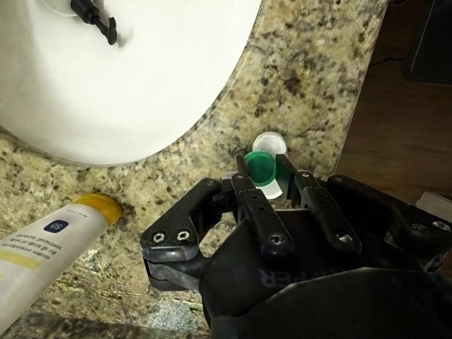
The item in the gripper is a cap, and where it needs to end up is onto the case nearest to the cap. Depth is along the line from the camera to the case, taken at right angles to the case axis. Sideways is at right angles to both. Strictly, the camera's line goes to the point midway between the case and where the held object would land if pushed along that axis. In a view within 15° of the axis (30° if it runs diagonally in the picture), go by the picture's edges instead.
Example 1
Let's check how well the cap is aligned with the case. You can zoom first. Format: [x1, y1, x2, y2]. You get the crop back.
[200, 100, 300, 200]
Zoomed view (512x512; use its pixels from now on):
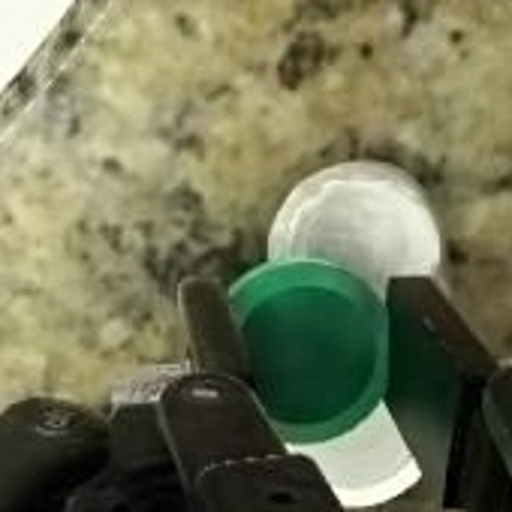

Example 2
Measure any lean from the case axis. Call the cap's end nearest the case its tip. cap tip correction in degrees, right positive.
7

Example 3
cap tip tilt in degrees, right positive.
-7

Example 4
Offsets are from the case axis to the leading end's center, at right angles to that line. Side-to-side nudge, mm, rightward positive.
17.5 mm

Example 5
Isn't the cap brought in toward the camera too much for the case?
No

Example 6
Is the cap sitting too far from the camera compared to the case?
Yes

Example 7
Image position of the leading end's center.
(294, 345)

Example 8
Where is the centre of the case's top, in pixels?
(363, 255)

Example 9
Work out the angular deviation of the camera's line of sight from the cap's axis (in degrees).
16

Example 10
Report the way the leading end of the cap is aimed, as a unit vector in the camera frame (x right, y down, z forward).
[-0.04, -0.21, 0.98]

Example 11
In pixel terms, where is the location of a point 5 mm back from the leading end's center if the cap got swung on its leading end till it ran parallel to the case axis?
(297, 354)

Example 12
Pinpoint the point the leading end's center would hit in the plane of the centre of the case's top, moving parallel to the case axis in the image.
(289, 329)

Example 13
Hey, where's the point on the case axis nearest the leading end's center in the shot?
(372, 268)

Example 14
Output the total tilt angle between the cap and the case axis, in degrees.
8
